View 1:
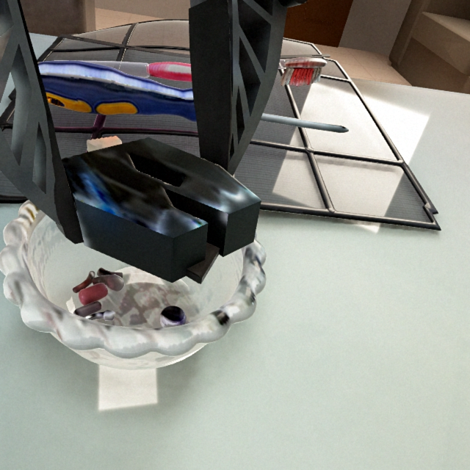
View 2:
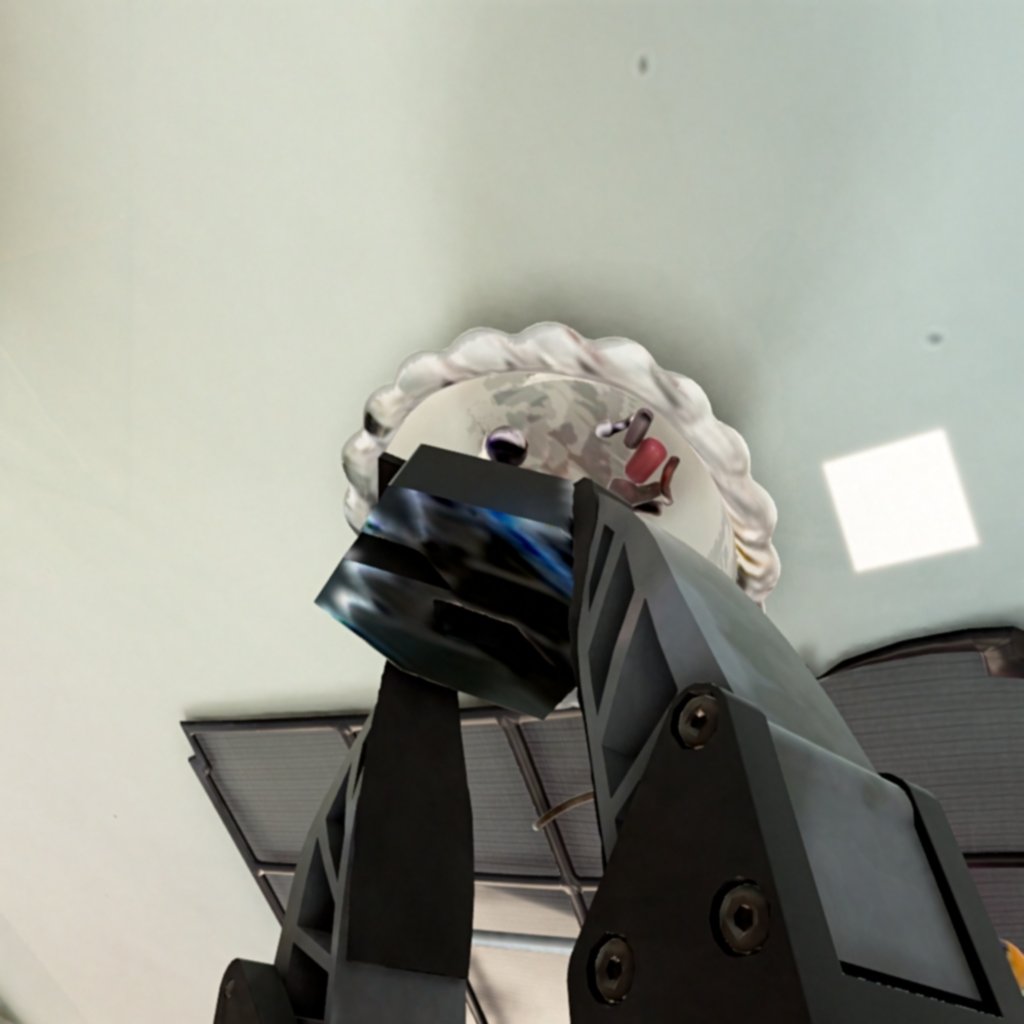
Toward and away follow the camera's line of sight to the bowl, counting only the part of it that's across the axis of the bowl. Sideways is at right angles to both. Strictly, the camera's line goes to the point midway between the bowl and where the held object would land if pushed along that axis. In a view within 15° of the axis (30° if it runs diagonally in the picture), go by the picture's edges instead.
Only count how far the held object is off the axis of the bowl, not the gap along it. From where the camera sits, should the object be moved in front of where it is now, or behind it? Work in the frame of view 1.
behind

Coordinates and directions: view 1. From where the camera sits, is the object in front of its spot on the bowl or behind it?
in front

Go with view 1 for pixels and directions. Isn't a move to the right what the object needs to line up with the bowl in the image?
No

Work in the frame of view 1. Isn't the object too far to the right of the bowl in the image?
Yes
